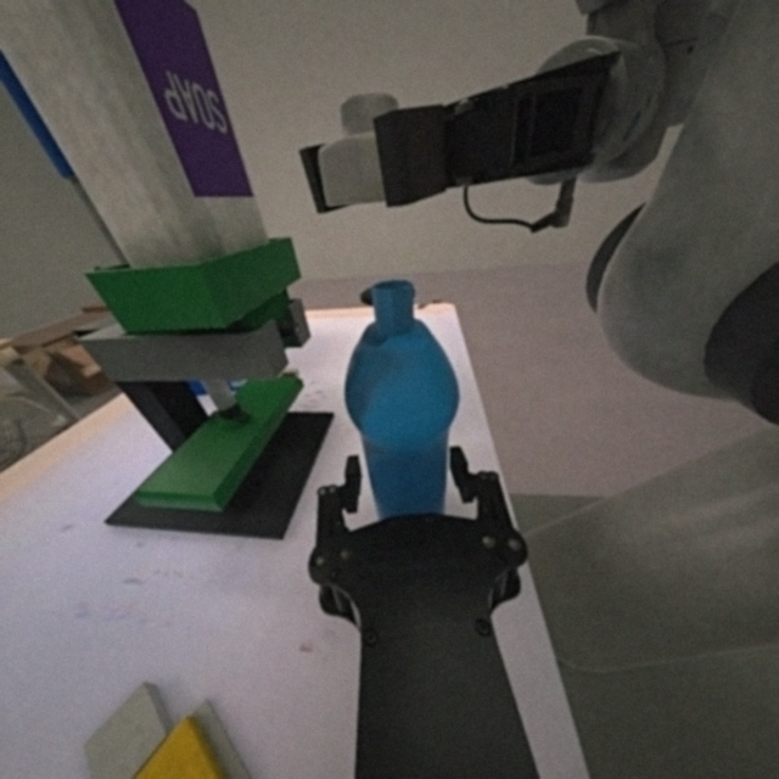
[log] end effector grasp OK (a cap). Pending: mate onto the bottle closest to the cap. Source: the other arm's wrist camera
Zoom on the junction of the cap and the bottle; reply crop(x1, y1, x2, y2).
crop(240, 80, 520, 360)
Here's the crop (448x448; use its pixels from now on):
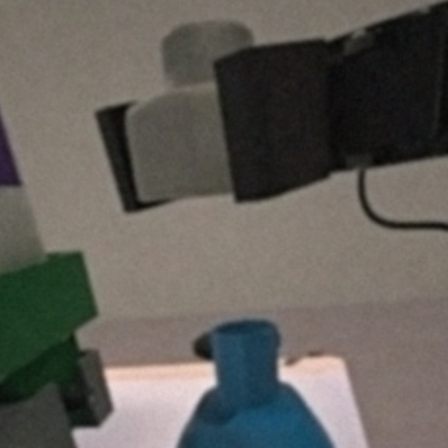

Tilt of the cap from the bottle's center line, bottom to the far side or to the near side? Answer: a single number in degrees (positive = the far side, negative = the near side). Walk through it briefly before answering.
If it were straight, the cap would be seen about 90° from end-on
It's seen about 90° from end-on
Its rear end leans 90 - 90 = 0°
Answer: 0

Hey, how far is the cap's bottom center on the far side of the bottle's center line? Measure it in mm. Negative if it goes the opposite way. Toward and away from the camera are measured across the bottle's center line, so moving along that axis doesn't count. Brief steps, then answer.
Bottom at (218, 194), bottle at (243, 327)
Gap along the axis ≈ 29.6 mm
Pushed straight on, it lands at (231, 337)
Its miss has a component of 8.9 px to the near side
Scale that way ≈ 1.02 px/mm
Offset = 8.9 / 1.02 = 8.7 mm
Answer: -8.7

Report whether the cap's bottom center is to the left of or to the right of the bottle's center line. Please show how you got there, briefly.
Bottom at (218, 194), bottle at (243, 327)
Gap along the axis ≈ 29.6 mm
Pushed straight on, it lands at (231, 337)
Its miss has a component of 12.4 px left
Scale that way ≈ 3.83 px/mm
Offset = 12.4 / 3.83 = 3.2 mm
Answer: Left

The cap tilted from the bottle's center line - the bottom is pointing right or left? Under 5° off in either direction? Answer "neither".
neither
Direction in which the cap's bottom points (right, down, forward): [0.08, 0.82, 0.57]
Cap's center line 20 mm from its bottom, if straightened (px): (206, 63)
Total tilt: 1°
